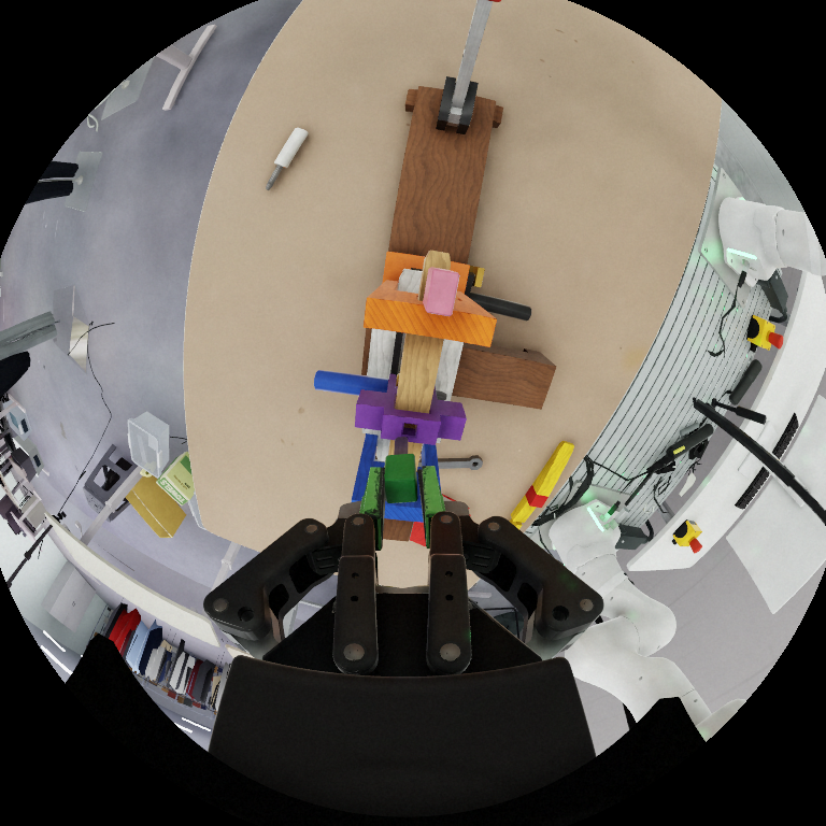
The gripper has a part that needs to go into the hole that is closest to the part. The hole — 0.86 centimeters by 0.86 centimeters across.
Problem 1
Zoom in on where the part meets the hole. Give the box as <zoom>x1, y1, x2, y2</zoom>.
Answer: <zoom>320, 390, 430, 500</zoom>
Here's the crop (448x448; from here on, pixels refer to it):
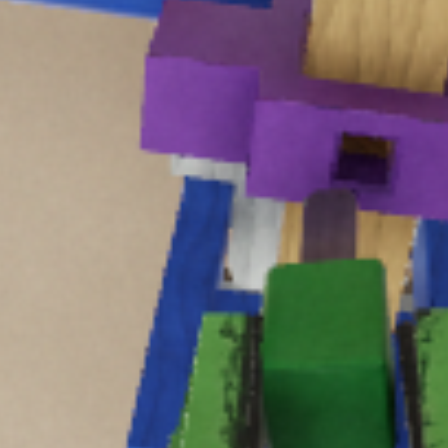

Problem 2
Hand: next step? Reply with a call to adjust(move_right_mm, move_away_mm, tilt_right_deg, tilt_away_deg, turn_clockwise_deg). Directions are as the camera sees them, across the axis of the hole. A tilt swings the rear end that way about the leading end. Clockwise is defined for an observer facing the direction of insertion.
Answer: adjust(4.9, -6.7, -1, 5, 13)

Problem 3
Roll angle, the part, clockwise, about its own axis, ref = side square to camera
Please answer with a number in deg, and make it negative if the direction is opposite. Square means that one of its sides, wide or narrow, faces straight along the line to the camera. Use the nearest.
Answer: -7
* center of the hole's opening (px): (366, 163)
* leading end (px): (332, 202)
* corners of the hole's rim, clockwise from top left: (339, 133), (401, 141), (391, 192), (331, 184)
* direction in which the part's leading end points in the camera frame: [-0.02, -0.42, 0.91]
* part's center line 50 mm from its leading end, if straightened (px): (322, 431)
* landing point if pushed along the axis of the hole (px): (333, 198)
